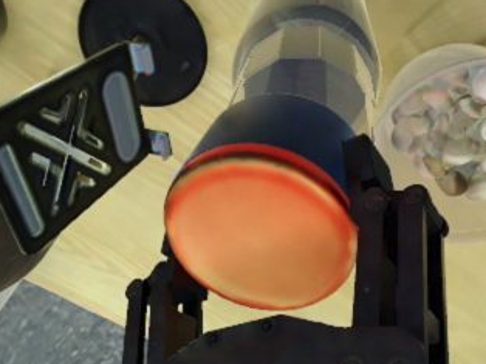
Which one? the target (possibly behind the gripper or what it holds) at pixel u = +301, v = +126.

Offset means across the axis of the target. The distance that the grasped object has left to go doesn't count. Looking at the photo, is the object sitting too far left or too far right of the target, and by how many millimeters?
Too far left, 5 mm
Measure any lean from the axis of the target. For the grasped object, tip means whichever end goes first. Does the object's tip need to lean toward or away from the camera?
It needs to lean toward the camera.
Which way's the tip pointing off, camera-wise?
Away from the camera.
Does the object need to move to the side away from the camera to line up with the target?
No
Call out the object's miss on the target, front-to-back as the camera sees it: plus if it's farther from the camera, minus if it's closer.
+14 mm
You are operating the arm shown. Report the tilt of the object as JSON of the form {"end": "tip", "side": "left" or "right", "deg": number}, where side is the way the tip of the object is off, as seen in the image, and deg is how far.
{"end": "tip", "side": "right", "deg": 8}
